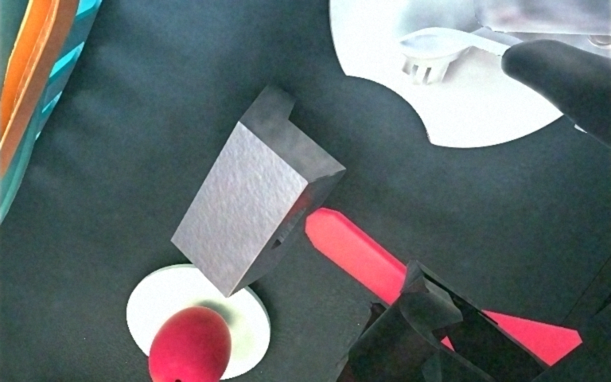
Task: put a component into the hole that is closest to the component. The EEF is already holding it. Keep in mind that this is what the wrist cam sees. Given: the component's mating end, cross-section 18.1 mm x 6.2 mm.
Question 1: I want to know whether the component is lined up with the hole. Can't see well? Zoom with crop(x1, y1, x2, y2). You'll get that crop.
crop(230, 140, 450, 360)
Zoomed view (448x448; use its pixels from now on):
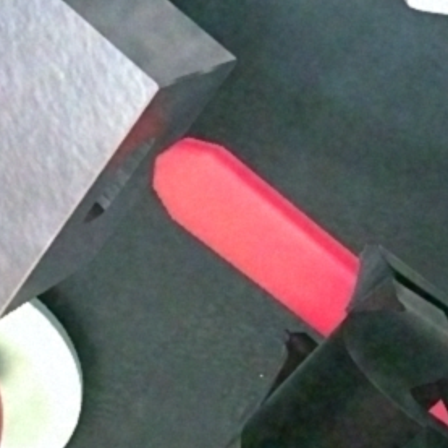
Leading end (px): [164, 153]
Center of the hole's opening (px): [118, 181]
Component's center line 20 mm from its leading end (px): [239, 217]
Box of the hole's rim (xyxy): [82, 137, 155, 224]
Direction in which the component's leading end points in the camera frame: [-0.73, -0.62, 0.30]
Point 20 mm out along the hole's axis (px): [191, 249]
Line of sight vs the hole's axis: 77.3°
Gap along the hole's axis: 0.26 cm
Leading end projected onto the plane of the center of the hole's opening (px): [155, 144]
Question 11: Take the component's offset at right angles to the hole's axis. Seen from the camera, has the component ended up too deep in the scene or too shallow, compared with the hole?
Too deep
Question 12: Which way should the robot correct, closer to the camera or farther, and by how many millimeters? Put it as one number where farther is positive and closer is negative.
-2.5 mm
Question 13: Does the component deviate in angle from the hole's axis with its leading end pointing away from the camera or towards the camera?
Away
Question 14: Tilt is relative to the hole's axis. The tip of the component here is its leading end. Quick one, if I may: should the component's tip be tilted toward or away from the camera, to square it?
Toward
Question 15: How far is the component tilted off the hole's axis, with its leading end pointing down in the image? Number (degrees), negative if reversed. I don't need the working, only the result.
1.1
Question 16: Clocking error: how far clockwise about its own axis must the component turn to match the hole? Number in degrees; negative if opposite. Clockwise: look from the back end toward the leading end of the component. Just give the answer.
-0.3
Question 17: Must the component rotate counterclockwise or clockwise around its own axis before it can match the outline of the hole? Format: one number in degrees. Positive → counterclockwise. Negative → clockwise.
0.3
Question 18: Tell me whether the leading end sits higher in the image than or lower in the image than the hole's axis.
Higher
